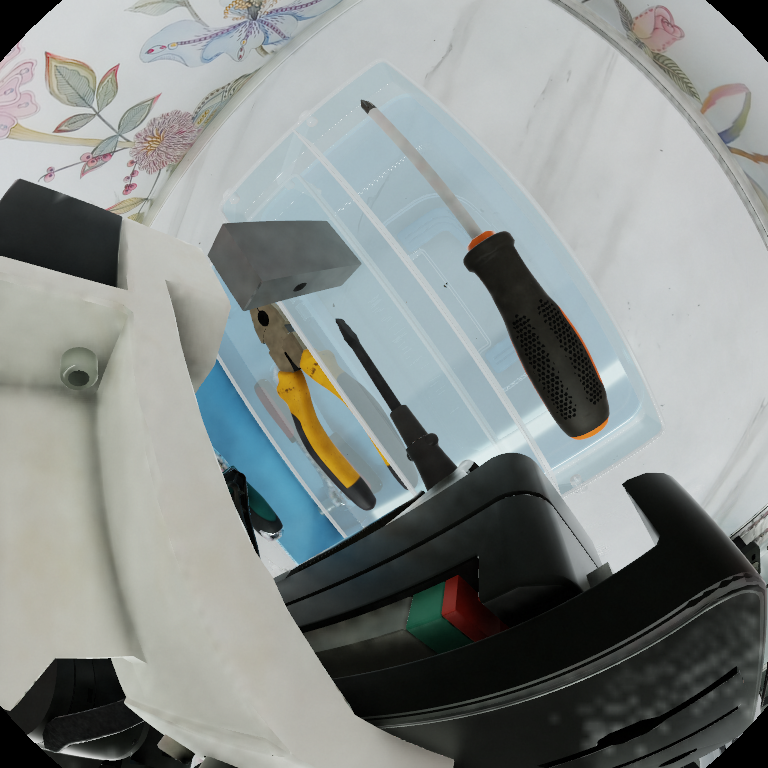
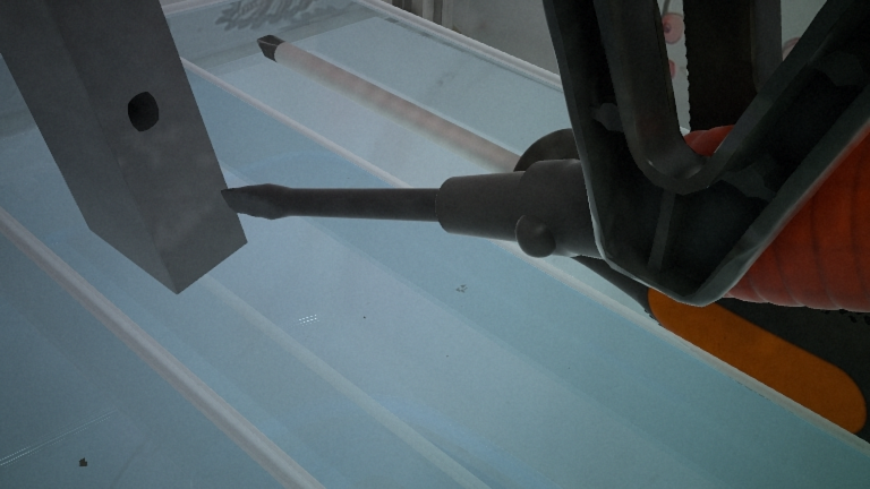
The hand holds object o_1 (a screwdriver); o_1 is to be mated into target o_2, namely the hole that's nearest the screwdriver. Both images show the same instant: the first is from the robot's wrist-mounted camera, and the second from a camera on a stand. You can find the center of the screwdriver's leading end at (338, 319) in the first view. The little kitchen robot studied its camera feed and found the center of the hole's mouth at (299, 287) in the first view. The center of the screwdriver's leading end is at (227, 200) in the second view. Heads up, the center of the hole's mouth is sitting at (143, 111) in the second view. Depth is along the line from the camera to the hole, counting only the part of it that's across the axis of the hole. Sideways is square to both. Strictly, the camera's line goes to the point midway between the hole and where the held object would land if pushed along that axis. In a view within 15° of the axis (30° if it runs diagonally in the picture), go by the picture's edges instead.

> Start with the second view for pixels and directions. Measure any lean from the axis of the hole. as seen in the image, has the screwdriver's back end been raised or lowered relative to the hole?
it's been raised.

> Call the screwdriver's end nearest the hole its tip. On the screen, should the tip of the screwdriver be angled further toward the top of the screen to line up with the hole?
Yes

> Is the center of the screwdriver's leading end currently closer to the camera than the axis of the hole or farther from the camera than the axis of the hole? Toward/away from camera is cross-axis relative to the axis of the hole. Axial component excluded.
Farther

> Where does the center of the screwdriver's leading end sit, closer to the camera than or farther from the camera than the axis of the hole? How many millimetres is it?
8 mm farther

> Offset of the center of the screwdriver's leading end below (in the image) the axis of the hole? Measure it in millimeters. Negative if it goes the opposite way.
5

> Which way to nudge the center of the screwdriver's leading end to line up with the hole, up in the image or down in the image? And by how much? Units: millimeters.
5 mm up

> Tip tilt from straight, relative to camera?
12° away from the camera.

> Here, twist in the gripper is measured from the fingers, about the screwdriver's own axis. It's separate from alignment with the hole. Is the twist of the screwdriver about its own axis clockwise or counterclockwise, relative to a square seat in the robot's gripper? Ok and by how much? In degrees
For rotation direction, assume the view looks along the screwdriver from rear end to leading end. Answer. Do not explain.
19° counterclockwise
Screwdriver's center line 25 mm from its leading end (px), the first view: (366, 362)
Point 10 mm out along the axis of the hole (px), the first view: (313, 304)
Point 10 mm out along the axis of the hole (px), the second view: (178, 132)
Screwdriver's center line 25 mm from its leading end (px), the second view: (331, 202)
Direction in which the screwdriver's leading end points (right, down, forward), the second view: [-0.74, -0.04, 0.67]
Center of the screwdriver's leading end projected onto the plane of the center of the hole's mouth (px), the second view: (158, 157)
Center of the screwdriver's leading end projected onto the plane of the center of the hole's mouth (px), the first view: (313, 285)

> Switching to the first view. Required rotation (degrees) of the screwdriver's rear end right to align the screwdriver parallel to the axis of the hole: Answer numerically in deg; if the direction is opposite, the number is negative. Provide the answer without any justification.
3

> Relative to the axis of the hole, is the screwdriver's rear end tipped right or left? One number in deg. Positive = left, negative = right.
3
